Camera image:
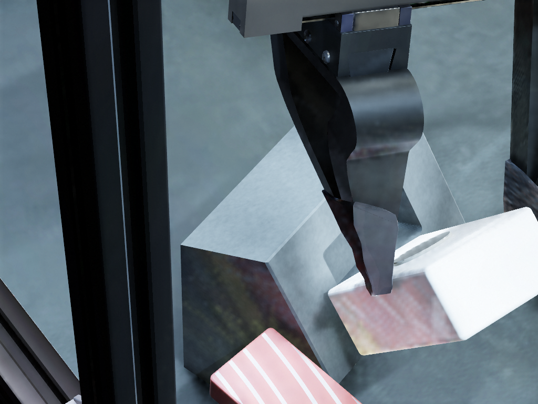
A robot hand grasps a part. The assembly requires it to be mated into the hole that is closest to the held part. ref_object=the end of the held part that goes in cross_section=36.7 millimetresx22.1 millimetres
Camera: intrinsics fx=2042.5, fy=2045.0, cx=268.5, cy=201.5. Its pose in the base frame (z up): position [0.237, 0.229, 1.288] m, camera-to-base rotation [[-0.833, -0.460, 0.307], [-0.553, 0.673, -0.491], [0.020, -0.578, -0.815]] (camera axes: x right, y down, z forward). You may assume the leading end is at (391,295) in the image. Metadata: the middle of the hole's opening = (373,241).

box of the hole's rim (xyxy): [321, 172, 423, 311]
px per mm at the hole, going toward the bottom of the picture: 3.3
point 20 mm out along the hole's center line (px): (422,251)
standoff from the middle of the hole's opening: 10.4 mm
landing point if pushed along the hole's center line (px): (366,289)

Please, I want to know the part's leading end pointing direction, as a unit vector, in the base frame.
[0.52, -0.18, -0.84]

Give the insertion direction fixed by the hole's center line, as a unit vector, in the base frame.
[0.85, -0.05, -0.53]

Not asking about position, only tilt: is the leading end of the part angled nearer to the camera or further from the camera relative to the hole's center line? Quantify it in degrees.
further, 26°

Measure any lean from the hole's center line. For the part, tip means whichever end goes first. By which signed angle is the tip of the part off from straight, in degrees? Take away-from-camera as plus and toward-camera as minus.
+26°

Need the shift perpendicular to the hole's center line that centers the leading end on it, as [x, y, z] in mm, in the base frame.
[4.7, -10.9, 8.7]

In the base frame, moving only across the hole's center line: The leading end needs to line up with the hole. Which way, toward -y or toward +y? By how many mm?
-y, 10.9 mm

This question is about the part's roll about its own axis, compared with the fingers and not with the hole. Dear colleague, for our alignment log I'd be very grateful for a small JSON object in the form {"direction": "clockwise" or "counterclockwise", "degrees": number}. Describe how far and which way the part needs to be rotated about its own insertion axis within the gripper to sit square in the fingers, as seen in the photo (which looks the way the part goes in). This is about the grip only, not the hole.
{"direction": "clockwise", "degrees": 19}

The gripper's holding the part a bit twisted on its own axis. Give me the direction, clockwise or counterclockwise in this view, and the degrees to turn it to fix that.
Clockwise, 19°

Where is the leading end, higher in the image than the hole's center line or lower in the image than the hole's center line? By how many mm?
lower, 14.7 mm

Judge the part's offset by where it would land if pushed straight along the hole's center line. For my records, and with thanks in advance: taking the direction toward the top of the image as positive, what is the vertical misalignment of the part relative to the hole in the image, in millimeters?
-14.7 mm

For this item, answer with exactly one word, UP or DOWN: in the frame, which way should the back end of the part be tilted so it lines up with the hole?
DOWN

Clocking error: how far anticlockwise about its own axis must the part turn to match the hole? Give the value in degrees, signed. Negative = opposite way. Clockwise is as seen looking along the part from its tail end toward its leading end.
13
